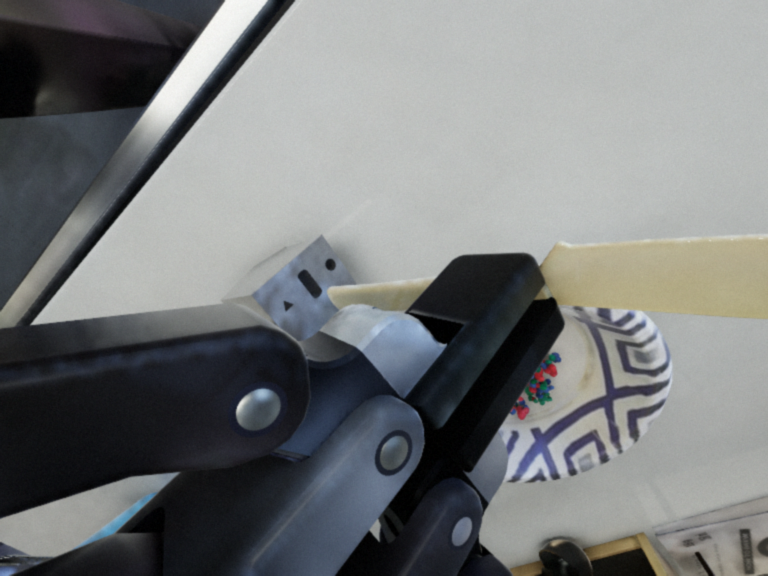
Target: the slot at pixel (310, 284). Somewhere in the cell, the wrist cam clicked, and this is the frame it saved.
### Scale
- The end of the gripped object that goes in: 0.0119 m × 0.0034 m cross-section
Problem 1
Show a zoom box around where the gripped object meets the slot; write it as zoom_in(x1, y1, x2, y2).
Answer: zoom_in(270, 220, 440, 390)
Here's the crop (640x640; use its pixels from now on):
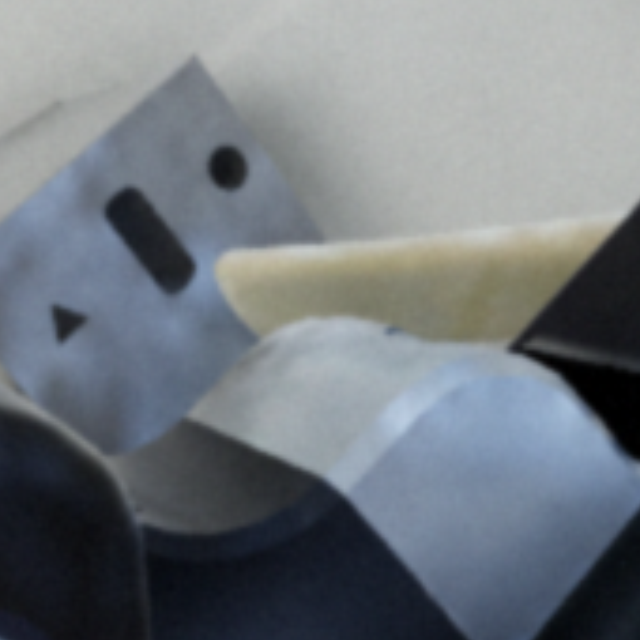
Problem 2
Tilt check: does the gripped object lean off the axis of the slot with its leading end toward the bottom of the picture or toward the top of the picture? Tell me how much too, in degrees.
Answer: Up, 1°
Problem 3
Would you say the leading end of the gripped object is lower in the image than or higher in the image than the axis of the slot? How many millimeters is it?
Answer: Lower, 8.1 mm
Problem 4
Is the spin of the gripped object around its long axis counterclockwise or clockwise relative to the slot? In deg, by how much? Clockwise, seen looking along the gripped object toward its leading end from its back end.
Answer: 0°
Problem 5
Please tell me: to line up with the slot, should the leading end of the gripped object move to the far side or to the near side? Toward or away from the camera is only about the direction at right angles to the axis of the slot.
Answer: Far side
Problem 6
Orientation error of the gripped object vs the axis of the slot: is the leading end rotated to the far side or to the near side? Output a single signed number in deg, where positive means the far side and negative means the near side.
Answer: 1
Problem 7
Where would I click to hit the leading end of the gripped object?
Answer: [239, 301]
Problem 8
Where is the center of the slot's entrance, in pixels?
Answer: [151, 241]
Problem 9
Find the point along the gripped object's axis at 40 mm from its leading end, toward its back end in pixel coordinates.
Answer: [509, 290]
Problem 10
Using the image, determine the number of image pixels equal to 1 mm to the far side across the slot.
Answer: 7.2
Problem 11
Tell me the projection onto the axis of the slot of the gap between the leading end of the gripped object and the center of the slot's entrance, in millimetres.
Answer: 25.7 mm
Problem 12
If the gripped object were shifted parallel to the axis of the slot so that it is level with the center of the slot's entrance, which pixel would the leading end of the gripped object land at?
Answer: [120, 312]
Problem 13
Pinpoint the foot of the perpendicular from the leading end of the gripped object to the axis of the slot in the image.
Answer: [271, 220]
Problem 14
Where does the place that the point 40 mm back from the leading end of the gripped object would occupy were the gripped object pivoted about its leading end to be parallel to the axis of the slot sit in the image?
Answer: [513, 277]
